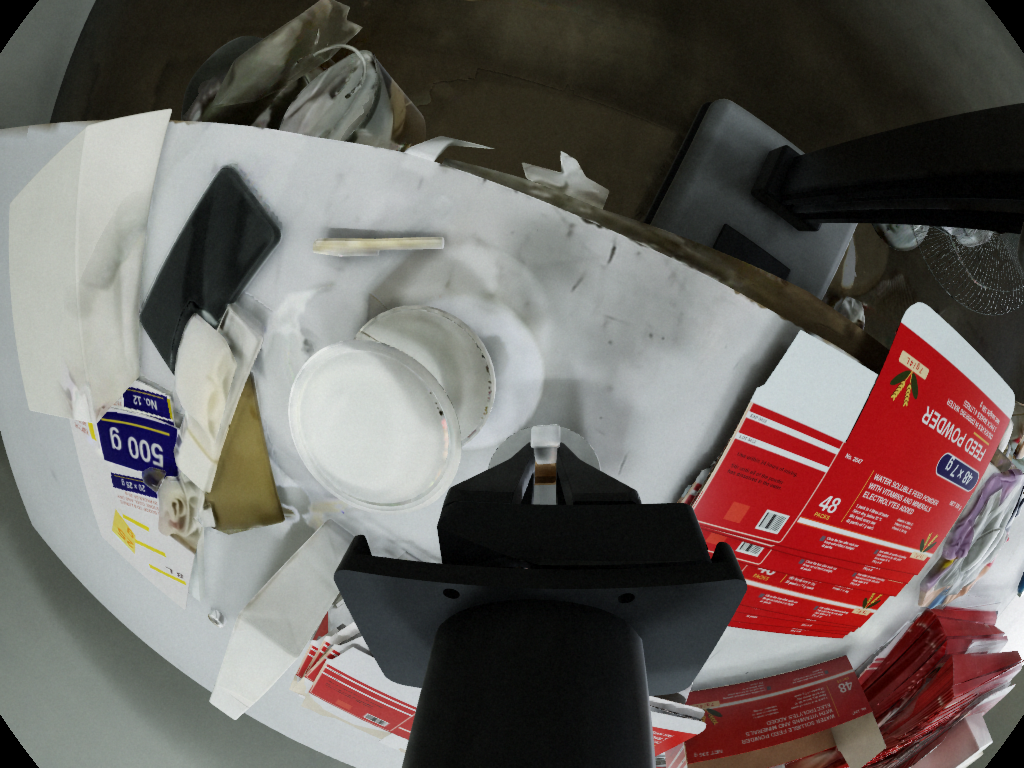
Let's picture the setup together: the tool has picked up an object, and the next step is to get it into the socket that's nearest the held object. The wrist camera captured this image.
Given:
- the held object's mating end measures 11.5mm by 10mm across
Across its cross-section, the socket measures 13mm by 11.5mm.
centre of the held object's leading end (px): x=546, y=455
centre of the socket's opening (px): x=543, y=473
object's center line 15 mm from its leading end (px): x=545, y=444
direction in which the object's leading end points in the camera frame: [0.11, 0.47, 0.88]
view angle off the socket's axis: 25.3 deg
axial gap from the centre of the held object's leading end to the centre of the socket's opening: 18 mm
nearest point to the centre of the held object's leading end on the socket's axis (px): x=541, y=456
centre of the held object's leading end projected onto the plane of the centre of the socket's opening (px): x=548, y=471

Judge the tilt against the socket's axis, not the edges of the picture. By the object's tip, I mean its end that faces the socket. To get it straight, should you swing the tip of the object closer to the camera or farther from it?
closer

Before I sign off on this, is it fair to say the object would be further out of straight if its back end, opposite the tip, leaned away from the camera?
No

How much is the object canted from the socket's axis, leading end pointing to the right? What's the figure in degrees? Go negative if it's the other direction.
-0.1

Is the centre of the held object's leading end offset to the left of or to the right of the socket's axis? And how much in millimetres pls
2 mm right
